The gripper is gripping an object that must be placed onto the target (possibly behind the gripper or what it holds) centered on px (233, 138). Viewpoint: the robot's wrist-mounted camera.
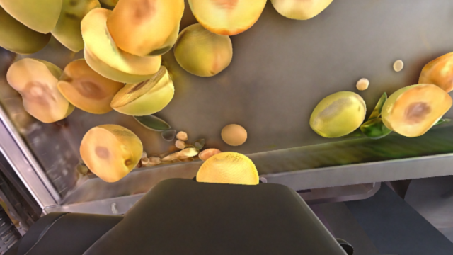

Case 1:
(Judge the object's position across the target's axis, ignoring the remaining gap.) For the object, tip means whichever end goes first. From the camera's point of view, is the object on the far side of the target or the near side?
The far side

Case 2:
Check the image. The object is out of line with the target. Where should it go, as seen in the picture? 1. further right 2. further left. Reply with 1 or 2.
1

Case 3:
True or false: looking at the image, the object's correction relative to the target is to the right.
True

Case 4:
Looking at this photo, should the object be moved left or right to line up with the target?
It should be moved right.

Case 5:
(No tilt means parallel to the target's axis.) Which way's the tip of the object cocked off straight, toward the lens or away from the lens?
Away
